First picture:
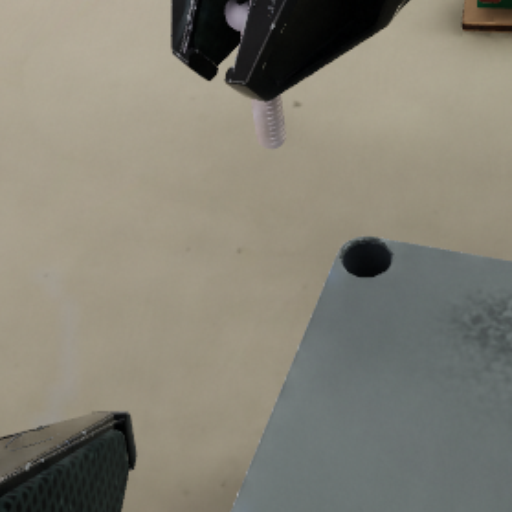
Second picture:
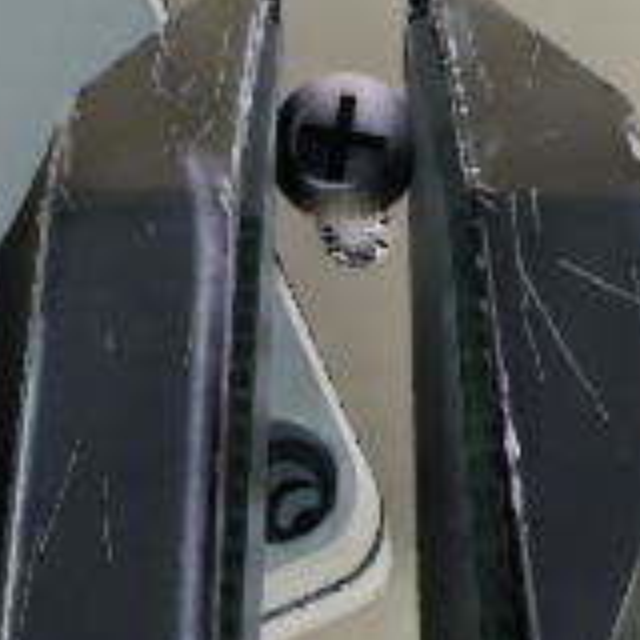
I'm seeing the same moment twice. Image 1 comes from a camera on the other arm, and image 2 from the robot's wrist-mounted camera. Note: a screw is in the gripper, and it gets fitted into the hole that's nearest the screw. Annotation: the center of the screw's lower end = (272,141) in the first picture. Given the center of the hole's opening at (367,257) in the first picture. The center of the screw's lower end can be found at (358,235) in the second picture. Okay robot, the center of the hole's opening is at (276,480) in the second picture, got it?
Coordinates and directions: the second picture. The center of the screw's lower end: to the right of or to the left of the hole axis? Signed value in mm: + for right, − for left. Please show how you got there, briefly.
Bottom at (358,235), hole at (276,480)
Gap along the axis ≈ 29.1 mm
Pushed straight in, it lands at (376,321)
Its miss has a component of 100.0 px right
Scale that way ≈ 14.77 px/mm
Offset = 100.0 / 14.77 = 6.8 mm
=> 6.8
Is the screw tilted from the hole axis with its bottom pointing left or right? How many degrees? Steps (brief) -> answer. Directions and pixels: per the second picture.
Bottom at (358,235)
20 mm back along its center line: (345,156)
If it were straight, that would be at (340,151)
The difference has a component of 4.7 px right
At about 20.51 px/mm, that's 4.7 / 20.51 = 0.2 mm
Its rear end leans asin(0.2 / 20) = 1° that way, so its bottom points left
=> 1° left
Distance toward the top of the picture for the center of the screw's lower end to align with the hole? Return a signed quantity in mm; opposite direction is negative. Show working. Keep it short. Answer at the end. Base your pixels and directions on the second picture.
Bottom at (358,235), hole at (276,480)
Gap along the axis ≈ 29.1 mm
Pushed straight in, it lands at (376,321)
Its miss has a component of 158.3 px toward the top of the picture
Scale that way ≈ 14.75 px/mm
Offset = 158.3 / 14.75 = 10.7 mm
=> -10.7
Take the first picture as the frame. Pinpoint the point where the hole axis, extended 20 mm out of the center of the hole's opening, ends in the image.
(360,167)
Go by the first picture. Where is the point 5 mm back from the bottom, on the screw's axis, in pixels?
(268,114)
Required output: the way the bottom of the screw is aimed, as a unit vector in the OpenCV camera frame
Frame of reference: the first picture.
[0.04, 0.65, 0.76]
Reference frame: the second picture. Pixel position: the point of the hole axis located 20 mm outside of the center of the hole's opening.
(251,445)
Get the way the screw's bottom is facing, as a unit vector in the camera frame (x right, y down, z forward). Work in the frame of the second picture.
[0.05, 0.24, 0.97]
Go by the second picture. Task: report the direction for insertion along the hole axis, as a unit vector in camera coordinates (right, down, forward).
[0.06, 0.25, 0.97]
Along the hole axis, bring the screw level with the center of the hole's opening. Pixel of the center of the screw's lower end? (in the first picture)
(292,277)
